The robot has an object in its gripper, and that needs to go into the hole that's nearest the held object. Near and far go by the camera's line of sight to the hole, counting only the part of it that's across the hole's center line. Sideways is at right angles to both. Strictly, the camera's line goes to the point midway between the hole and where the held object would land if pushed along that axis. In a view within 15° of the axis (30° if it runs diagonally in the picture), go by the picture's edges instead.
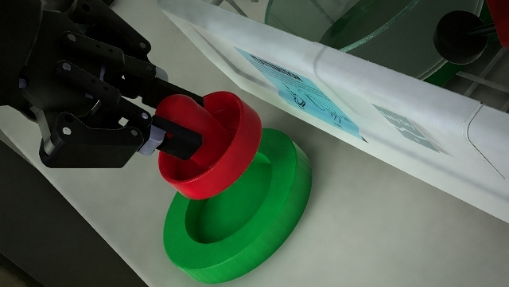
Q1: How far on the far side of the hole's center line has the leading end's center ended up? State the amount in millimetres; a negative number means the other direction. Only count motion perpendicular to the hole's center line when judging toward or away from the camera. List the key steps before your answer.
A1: Leading end at (218, 152), hole at (227, 196)
Gap along the axis ≈ 35.5 mm
Pushed straight in, it lands at (250, 182)
Its miss has a component of 7.4 px closer to the camera
Scale that way ≈ 0.81 px/mm
Offset = 7.4 / 0.81 = 9.1 mm
So: -9.1
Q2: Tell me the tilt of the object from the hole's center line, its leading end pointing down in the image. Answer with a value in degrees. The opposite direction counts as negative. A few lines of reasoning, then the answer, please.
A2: Leading end at (218, 152)
50 mm back along its center line: (170, 111)
If it were straight, that would be at (171, 108)
The difference has a component of 3.0 px down in the image
At about 1.55 px/mm, that's 3.0 / 1.55 = 1.9 mm
Its rear end leans asin(1.9 / 50) = 2° that way, so its leading end points up in the image
So: -2
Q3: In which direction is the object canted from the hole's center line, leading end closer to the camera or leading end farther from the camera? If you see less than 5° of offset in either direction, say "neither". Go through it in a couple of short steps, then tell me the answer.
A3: Leading end at (218, 152)
50 mm back along its center line: (170, 111)
If it were straight, that would be at (171, 108)
The difference has a component of 2.2 px closer to the camera
At about 0.74 px/mm, that's 2.2 / 0.74 = 3.0 mm
Its rear end leans asin(3.0 / 50) = 3° that way, so its leading end points farther from the camera
So: neither
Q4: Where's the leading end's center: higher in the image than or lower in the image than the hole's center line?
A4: Higher
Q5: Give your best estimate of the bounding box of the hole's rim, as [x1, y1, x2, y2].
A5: [185, 151, 271, 243]
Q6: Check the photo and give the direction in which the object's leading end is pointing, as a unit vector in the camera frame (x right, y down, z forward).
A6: [0.60, 0.53, 0.60]
